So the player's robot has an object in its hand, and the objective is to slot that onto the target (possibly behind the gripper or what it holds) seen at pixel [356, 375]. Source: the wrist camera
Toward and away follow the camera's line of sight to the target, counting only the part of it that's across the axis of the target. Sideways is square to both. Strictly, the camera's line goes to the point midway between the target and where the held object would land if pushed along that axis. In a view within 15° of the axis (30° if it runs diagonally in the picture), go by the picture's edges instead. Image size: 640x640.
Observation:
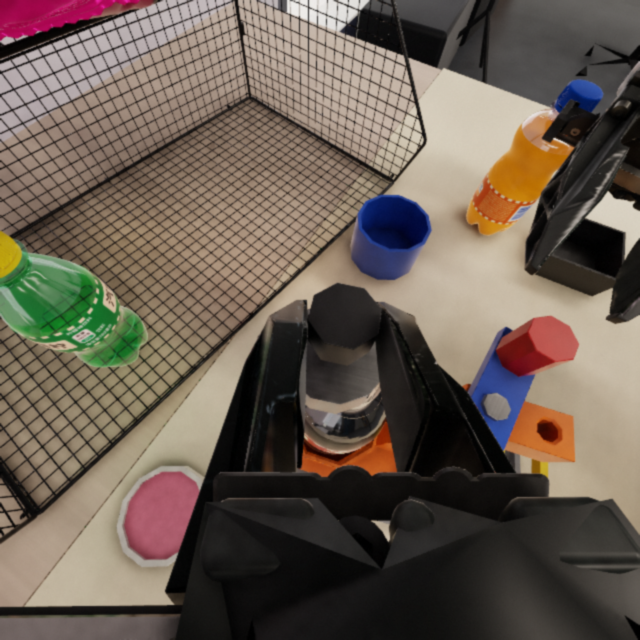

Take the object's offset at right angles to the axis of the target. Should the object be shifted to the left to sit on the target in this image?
No

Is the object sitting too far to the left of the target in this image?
Yes
